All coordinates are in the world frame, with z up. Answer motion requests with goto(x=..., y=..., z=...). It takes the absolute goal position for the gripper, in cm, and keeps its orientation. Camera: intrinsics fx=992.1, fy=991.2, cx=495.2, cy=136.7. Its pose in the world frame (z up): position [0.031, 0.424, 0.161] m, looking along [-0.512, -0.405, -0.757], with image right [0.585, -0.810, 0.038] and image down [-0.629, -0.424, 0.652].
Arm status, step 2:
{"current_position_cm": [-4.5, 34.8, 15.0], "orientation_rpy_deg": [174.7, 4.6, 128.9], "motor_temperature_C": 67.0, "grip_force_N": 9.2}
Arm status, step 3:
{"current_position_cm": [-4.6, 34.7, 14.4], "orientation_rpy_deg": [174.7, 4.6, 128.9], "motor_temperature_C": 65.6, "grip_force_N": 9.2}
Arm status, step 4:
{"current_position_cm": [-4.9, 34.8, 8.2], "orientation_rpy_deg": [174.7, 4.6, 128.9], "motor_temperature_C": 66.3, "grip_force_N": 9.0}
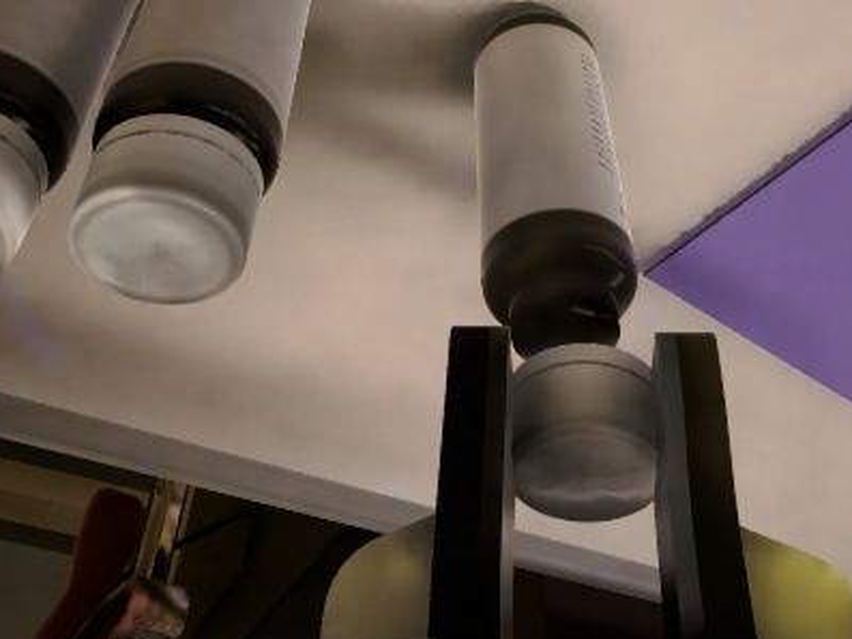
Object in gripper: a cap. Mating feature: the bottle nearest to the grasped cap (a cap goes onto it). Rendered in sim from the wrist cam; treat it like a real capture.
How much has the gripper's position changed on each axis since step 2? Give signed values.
[-0.4, 0.0, -6.8]
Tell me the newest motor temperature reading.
66.3 C
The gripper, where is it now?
[-4.9, 34.8, 8.2]
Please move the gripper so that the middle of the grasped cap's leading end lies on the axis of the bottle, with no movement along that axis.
goto(x=-5.0, y=35.0, z=8.2)
